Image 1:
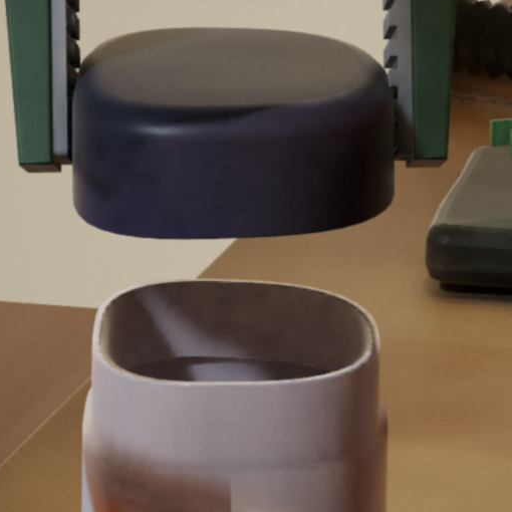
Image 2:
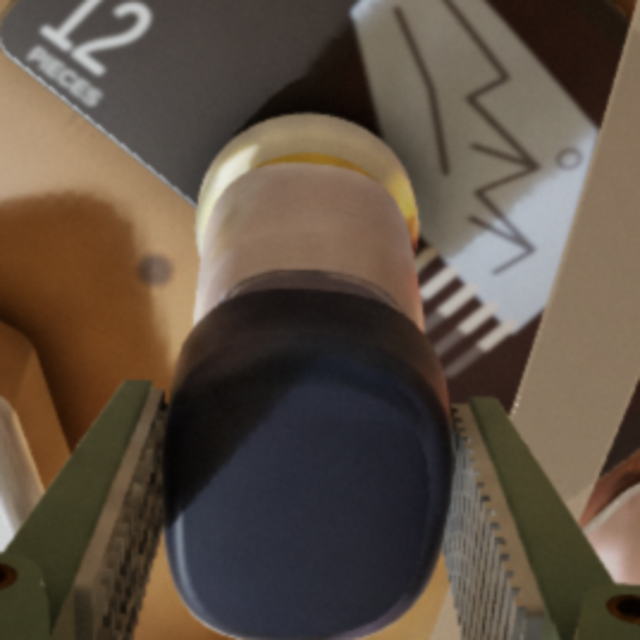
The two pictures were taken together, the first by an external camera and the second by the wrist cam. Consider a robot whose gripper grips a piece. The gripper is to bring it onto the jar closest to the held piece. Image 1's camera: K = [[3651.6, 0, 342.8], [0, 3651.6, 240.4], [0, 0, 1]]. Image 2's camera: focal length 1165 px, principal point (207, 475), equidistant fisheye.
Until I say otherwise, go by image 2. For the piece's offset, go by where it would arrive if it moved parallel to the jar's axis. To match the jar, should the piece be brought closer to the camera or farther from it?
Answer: Farther
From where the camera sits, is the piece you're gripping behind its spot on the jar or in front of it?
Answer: In front
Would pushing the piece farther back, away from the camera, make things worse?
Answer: No
